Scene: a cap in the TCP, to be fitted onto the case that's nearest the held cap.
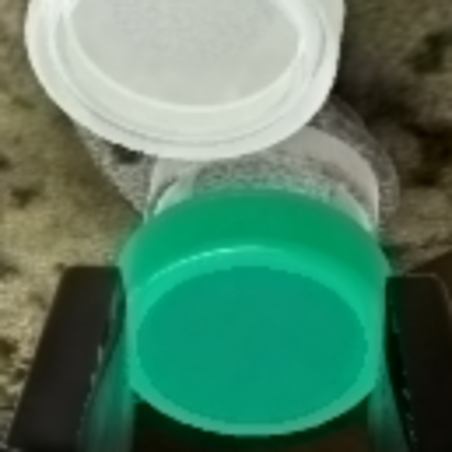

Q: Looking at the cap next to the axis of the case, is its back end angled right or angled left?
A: right
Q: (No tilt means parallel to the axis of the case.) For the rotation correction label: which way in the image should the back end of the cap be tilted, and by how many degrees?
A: Left, 3°
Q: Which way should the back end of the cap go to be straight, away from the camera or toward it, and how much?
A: Away from the camera, 12 degrees.
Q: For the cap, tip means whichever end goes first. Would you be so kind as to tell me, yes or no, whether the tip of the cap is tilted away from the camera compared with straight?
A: Yes
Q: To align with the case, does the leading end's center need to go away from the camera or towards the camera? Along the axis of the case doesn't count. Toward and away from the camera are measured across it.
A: away
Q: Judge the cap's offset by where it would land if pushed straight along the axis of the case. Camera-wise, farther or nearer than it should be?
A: Nearer
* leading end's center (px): [252, 294]
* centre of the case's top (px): [261, 232]
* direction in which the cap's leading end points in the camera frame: [0.06, -0.59, 0.80]
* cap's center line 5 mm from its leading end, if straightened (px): [248, 332]
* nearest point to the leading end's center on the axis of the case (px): [254, 303]
